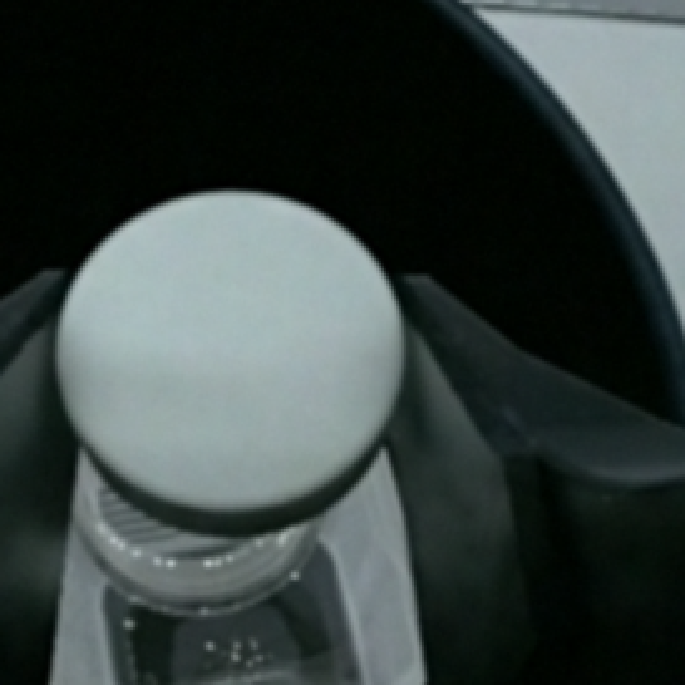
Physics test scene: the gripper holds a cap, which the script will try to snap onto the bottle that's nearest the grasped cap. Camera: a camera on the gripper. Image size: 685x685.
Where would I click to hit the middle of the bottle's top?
x=189, y=450
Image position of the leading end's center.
x=232, y=380
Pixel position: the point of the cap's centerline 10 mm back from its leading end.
x=230, y=347
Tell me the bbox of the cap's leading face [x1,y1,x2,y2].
[70, 236, 397, 539]
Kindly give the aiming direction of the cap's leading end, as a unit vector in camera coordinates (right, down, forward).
[-0.01, 0.53, 0.85]
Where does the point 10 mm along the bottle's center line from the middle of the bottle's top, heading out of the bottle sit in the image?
x=184, y=427
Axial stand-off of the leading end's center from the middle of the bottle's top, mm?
27.0 mm
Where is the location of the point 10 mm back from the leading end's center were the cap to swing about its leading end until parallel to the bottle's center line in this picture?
x=230, y=347
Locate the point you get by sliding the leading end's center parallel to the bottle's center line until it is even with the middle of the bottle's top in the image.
x=238, y=450
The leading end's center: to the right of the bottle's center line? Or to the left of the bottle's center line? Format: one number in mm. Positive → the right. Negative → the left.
6.9
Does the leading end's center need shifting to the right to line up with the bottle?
no
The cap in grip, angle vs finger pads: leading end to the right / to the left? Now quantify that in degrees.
left, 0.7°
